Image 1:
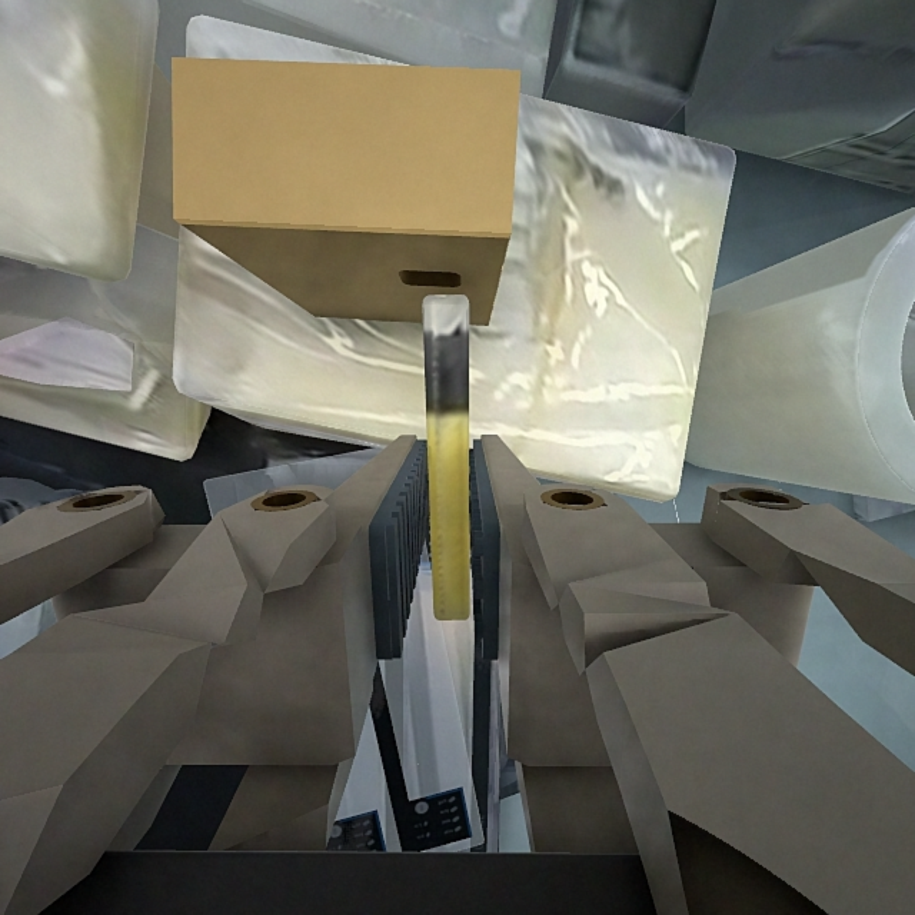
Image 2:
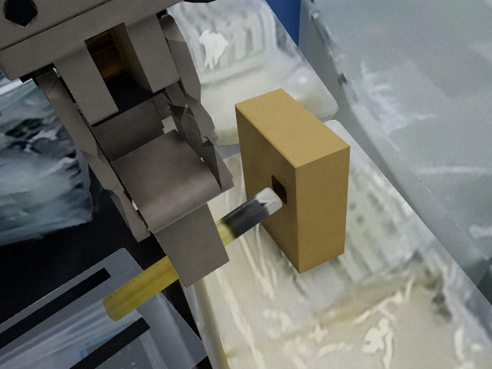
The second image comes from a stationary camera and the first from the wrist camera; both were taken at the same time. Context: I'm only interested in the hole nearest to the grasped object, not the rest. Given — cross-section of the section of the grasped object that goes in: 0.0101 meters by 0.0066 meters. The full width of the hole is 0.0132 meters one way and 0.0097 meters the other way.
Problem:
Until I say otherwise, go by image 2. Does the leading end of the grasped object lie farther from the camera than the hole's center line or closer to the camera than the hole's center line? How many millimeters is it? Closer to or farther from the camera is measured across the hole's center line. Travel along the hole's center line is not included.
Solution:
closer, 2.9 mm
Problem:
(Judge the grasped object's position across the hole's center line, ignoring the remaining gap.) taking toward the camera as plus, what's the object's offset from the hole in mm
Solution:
+2.9 mm
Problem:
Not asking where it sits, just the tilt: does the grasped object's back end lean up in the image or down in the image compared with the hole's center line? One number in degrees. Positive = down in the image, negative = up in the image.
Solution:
12
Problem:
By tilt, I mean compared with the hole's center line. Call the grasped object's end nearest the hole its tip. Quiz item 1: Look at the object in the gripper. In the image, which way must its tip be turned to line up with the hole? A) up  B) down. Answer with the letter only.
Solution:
B
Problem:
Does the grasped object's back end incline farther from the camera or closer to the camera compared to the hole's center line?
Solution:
farther
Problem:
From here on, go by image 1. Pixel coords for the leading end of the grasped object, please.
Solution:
(445, 295)
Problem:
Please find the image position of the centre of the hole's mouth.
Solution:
(430, 279)
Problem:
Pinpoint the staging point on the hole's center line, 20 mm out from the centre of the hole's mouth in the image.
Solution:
(426, 372)
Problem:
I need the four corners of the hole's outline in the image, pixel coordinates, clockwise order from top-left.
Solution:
(396, 269), (460, 272), (461, 287), (403, 285)
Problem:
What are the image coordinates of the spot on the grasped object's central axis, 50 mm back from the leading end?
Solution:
(450, 506)
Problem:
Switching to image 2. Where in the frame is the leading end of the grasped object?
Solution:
(276, 195)
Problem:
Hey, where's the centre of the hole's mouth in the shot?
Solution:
(279, 189)
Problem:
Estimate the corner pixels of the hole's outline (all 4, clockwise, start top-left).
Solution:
(271, 172), (286, 189), (287, 206), (272, 189)
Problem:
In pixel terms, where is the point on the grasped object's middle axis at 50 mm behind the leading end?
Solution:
(177, 263)
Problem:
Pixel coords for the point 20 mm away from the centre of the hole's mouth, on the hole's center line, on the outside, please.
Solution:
(238, 206)
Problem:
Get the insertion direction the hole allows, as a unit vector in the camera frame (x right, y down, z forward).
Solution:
[0.89, -0.36, 0.28]
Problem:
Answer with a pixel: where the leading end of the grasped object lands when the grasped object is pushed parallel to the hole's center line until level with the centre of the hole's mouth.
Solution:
(283, 193)
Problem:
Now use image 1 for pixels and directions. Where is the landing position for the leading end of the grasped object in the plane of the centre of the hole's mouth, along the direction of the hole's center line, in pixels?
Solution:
(446, 278)
